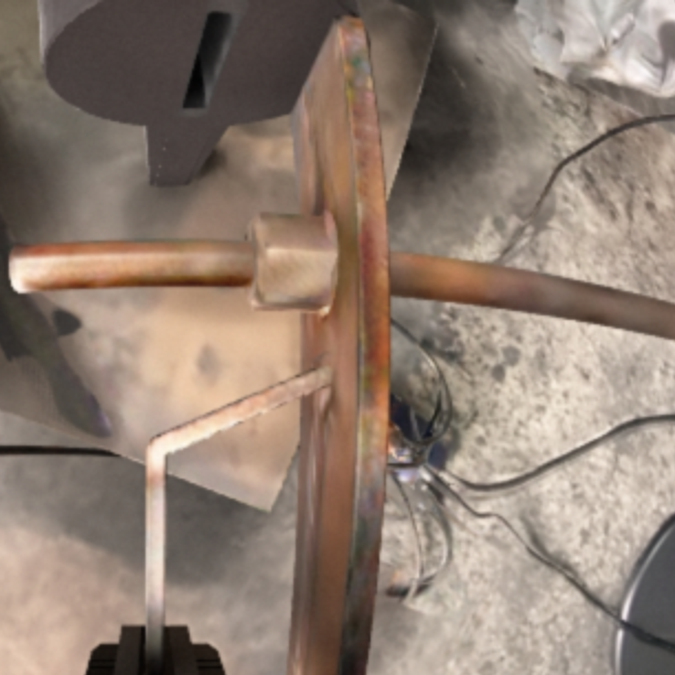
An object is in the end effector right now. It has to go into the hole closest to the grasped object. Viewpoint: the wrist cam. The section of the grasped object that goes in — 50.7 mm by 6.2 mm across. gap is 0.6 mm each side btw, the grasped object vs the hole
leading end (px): [321, 70]
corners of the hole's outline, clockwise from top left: [208, 11], [242, 12], [206, 108], [181, 108]
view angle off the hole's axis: 60 deg
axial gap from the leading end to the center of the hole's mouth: 9.9 mm
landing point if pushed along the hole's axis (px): [315, 37]
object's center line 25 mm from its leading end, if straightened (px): [338, 164]
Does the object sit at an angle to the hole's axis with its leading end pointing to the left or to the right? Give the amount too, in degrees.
3 deg right
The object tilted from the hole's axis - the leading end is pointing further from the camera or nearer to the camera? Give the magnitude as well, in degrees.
2 deg further
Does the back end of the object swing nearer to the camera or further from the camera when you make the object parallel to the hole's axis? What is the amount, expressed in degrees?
2 deg further
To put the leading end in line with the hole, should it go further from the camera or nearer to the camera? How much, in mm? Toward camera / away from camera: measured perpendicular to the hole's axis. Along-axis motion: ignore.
10.0 mm further
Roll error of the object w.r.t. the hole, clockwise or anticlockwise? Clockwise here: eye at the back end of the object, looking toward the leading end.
anticlockwise
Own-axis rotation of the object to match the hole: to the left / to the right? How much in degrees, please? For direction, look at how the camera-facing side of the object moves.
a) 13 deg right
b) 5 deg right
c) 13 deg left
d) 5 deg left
b
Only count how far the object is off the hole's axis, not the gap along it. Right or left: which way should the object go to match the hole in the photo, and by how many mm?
Left, 27.3 mm
